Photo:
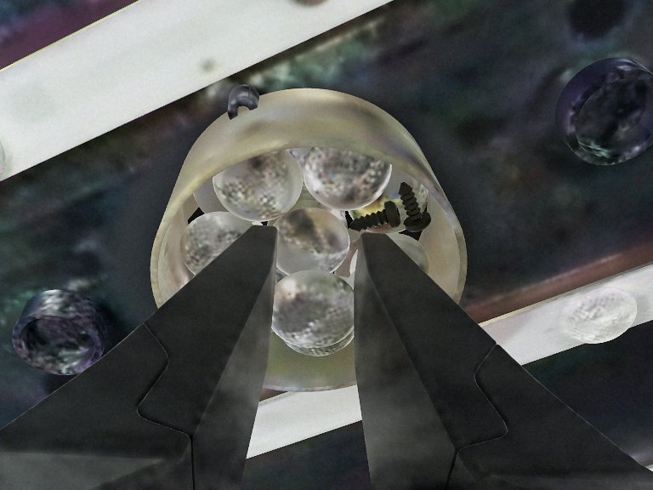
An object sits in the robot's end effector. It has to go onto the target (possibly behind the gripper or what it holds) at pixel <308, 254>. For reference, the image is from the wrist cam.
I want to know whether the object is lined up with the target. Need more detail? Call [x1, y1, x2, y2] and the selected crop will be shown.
[240, 190, 430, 380]
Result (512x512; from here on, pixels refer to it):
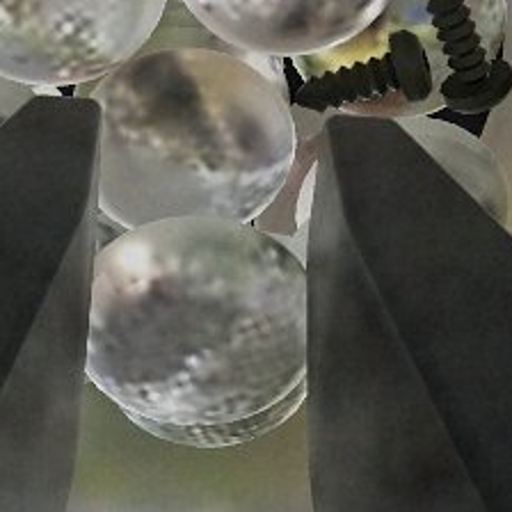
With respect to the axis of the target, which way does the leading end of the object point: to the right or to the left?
right
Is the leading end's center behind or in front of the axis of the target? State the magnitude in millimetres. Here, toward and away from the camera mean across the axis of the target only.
behind, 0.5 mm
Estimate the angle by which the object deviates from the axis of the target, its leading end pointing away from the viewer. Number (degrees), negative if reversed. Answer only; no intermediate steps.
1
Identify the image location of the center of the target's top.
[186, 175]
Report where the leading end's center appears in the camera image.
[196, 313]
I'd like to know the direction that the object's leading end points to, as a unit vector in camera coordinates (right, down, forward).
[-0.01, -0.56, 0.83]
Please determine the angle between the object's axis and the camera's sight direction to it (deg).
40 deg
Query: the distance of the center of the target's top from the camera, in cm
12.0 cm
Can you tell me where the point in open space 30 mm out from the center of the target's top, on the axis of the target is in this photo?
[207, 495]
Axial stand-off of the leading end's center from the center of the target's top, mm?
14.1 mm
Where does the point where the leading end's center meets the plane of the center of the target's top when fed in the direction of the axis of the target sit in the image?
[187, 180]
